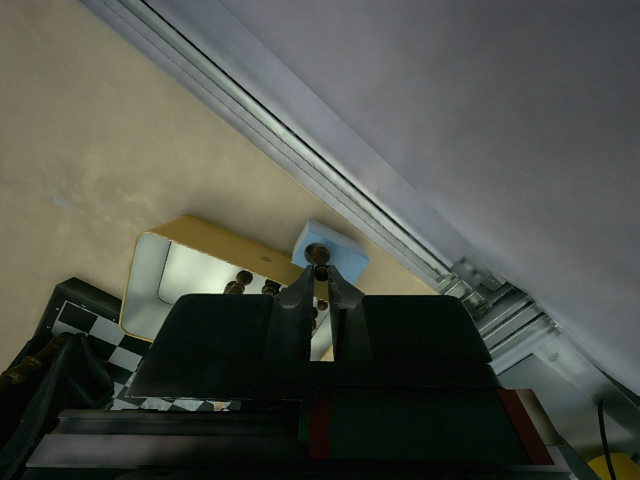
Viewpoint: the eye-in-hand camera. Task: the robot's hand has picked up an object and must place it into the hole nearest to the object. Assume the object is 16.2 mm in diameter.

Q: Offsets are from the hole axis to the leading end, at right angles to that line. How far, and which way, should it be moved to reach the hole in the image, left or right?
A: 4.1 mm left
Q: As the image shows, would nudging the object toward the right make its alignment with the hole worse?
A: Yes
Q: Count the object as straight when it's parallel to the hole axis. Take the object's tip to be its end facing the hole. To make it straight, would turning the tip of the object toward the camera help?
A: No
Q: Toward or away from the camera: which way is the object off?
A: Toward the camera
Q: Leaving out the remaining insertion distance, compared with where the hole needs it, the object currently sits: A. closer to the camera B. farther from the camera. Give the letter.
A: A
